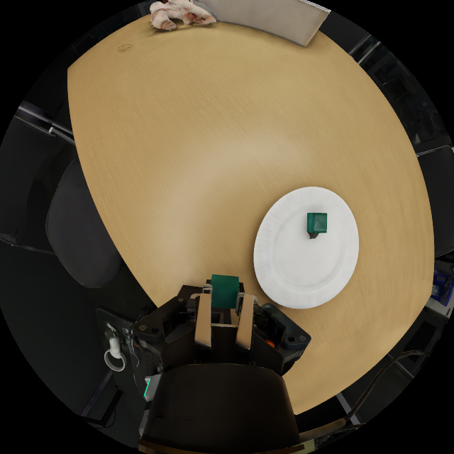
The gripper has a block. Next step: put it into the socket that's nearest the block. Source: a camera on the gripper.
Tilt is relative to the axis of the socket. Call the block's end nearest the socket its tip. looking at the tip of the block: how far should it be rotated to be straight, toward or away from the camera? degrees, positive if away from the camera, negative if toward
-10°
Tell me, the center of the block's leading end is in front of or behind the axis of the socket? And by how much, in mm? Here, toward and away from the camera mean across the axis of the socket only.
Hard to tell from this view: somewhere between 1.0 mm behind and 11.0 mm behind. A closer look or another angle would help.
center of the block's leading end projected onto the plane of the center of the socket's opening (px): (220, 317)
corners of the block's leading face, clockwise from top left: (210, 295), (235, 298), (235, 309), (208, 306)
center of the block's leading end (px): (222, 302)
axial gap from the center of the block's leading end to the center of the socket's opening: 24.0 mm
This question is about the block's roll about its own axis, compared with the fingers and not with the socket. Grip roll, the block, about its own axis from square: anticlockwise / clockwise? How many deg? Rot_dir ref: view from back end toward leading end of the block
clockwise, 2°
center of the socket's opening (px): (207, 317)
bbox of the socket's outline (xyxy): [193, 310, 220, 323]
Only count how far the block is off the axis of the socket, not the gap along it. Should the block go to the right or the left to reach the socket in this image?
The left
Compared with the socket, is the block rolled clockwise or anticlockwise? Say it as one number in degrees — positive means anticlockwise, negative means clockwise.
-2
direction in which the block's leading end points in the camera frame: [-0.09, 0.97, 0.24]
